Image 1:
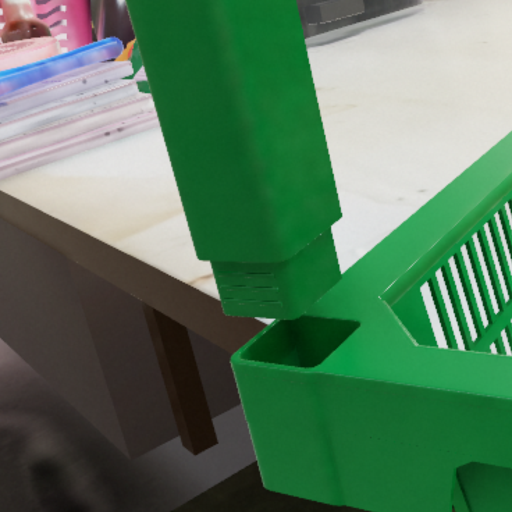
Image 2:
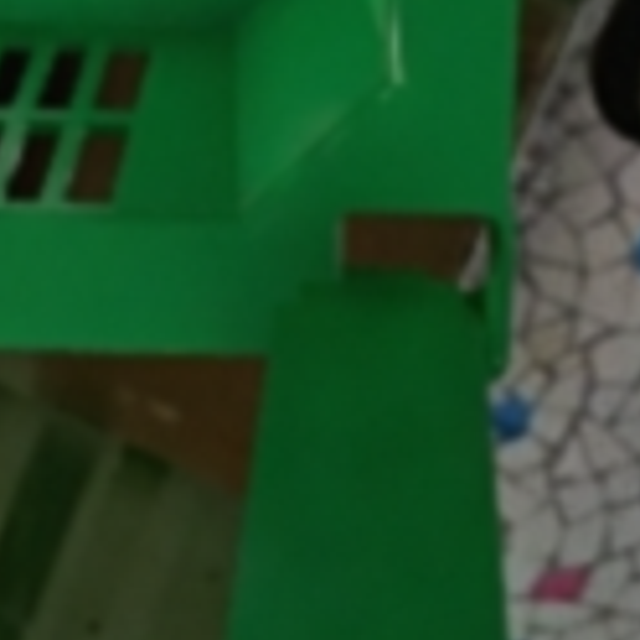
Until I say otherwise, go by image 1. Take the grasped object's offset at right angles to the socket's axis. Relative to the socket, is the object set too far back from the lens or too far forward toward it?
Too far back from the lens, 5 mm.

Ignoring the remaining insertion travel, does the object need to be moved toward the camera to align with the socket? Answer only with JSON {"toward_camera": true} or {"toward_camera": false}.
{"toward_camera": true}

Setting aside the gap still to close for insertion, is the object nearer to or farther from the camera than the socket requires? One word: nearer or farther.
farther

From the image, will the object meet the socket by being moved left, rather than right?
No

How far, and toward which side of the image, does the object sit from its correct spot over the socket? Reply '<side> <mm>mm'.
left 1mm
